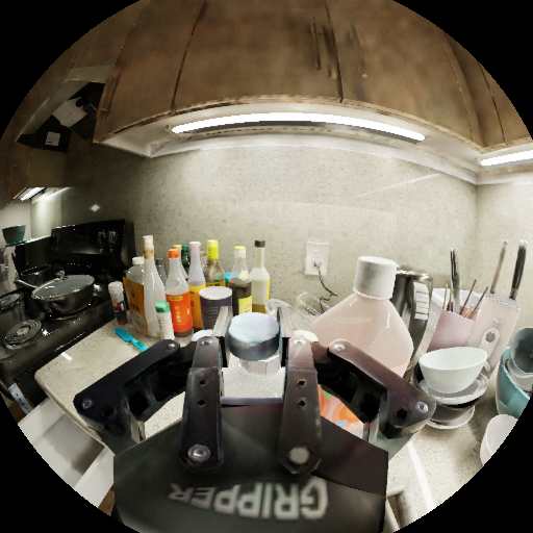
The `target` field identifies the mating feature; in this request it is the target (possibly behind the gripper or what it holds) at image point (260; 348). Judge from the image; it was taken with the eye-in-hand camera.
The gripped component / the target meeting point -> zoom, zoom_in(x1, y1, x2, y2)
zoom_in(190, 280, 300, 390)
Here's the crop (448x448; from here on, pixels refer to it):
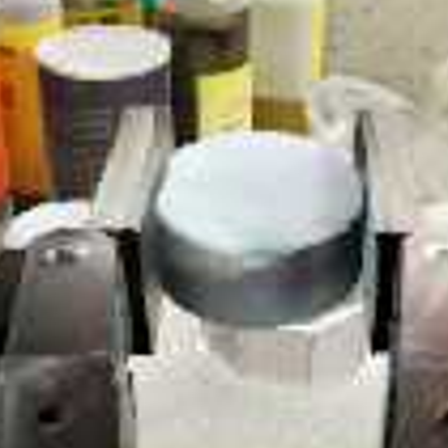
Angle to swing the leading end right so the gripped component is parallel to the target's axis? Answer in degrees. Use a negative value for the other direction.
0
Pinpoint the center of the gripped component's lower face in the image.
x=257, y=259
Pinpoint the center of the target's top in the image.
x=288, y=278
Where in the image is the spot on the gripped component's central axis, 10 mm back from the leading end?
x=256, y=208
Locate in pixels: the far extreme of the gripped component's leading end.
x=259, y=198
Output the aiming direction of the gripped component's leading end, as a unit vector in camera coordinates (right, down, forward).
[-0.03, 0.95, 0.31]
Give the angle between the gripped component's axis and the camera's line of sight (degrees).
50 degrees
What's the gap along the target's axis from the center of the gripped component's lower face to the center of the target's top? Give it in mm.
2.1 mm
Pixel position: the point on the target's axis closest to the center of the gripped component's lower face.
x=288, y=267
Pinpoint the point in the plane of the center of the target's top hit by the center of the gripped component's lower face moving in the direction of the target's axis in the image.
x=257, y=269
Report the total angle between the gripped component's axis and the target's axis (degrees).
5 degrees
